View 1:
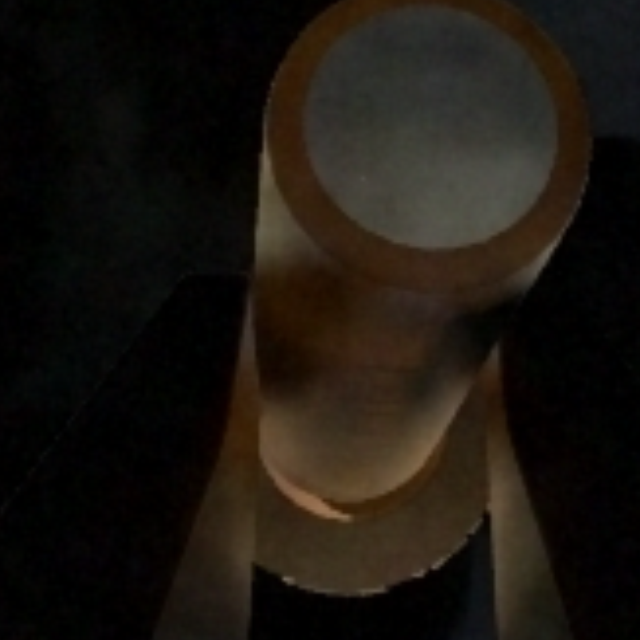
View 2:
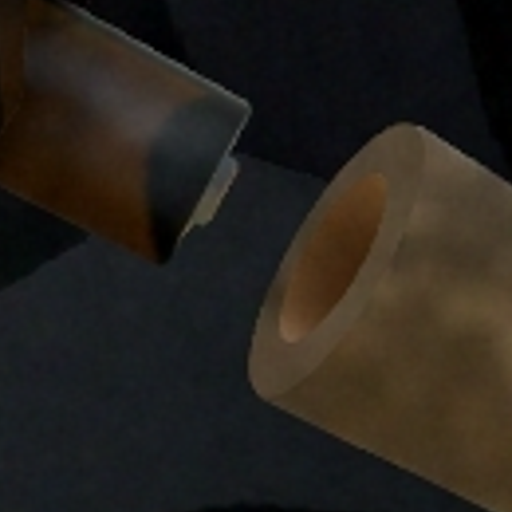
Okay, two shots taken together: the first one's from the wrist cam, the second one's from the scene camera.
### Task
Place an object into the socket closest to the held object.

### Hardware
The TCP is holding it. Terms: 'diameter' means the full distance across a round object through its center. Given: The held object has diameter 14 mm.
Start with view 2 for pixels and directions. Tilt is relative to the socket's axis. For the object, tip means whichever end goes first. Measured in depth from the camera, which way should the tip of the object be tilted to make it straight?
Away from the camera
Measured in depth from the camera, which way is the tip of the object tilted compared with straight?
Toward the camera
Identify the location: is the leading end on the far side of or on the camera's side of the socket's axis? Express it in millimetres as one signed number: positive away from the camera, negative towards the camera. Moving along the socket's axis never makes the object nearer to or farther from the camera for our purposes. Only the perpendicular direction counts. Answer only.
0.3
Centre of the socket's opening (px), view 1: (351, 409)
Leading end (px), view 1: (345, 396)
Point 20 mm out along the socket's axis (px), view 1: (331, 388)
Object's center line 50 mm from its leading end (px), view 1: (430, 124)
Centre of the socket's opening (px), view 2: (331, 256)
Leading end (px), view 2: (223, 195)
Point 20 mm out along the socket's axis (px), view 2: (99, 123)
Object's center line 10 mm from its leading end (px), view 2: (101, 130)
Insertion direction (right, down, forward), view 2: [0.79, 0.47, 0.39]
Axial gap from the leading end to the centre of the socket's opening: 9.7 mm
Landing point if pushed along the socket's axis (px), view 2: (330, 256)
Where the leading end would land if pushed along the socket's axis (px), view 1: (353, 406)
